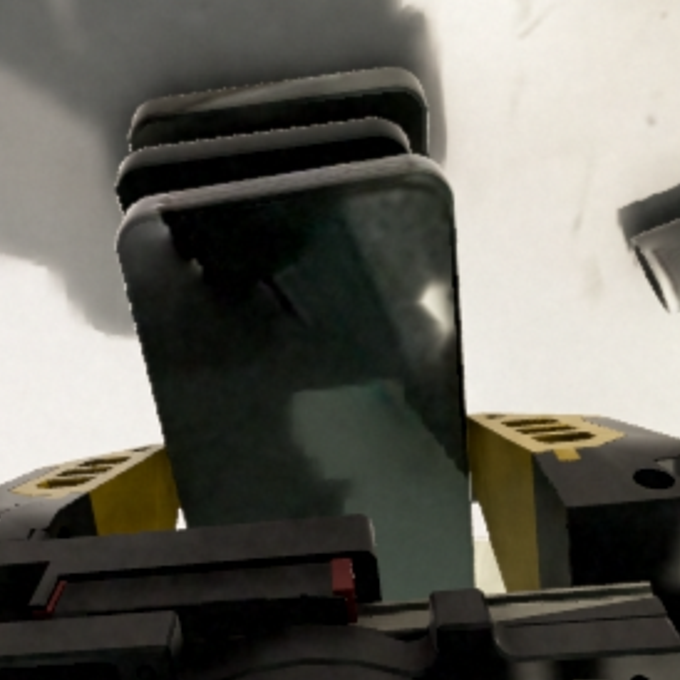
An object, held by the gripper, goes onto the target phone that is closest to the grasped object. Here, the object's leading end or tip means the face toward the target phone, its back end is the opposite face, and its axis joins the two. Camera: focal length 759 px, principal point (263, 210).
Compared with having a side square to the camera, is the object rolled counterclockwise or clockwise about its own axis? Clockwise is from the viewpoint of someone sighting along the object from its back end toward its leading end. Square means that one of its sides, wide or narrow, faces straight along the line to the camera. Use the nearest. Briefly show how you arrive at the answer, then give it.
Across its leading end, its midline runs from (179, 457) to (458, 425)
Square to the camera, that would run from (178, 451) to (459, 431)
So it's rolled about 3° counterclockwise
Answer: counterclockwise
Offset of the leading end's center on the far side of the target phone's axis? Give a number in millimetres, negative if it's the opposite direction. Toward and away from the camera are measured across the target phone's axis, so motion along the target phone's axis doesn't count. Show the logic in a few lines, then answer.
Leading end at (317, 441), target phone at (301, 377)
Gap along the axis ≈ 27.0 mm
Pushed straight on, it lands at (312, 364)
Its miss has a component of 12.1 px toward the camera
Scale that way ≈ 2.35 px/mm
Offset = 12.1 / 2.35 = 5.1 mm
Answer: -5.1
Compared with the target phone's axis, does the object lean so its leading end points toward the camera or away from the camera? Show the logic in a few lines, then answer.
If it were straight, the object would be seen about 53° from end-on
It's seen about 40° from end-on
Its back end leans 53 - 40 = 13° toward the camera, so its leading end points away from the camera
Answer: away
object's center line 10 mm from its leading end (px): (320, 468)
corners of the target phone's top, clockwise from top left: (106, 173), (411, 130), (435, 518), (230, 537)
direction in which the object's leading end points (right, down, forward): [0.01, -0.40, 0.92]
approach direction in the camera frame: [0.00, -0.58, 0.81]
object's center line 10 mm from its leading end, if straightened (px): (320, 474)
